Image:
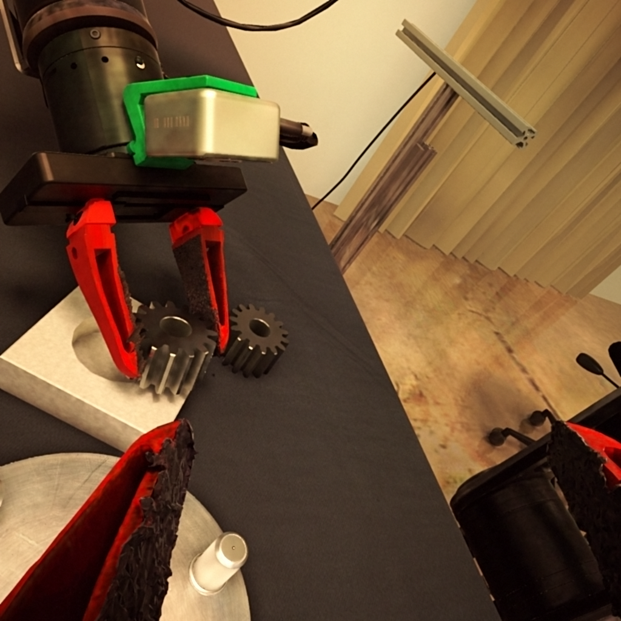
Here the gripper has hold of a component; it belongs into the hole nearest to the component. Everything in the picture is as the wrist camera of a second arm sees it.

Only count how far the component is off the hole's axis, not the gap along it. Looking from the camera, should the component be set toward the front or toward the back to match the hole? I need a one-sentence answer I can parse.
It should be set toward the back.

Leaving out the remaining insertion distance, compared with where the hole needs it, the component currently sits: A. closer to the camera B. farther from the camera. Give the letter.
A

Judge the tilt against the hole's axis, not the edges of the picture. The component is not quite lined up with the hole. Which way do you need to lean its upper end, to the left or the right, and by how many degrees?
To the right, 6.8°

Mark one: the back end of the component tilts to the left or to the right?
left

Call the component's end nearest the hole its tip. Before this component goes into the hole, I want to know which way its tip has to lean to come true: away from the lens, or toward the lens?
Away from the lens

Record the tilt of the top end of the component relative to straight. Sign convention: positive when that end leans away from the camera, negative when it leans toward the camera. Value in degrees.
6.7°
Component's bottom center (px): (162, 365)
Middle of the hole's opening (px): (119, 346)
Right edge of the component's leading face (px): (202, 378)
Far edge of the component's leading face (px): (173, 341)
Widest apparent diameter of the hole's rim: 92 px
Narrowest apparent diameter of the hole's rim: 65 px
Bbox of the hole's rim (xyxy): [72, 314, 162, 382]
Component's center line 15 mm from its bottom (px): (170, 342)
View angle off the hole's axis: 43.0°
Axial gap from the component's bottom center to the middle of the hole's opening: 5.7 mm
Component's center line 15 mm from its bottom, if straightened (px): (172, 346)
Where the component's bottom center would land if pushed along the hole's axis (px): (158, 372)
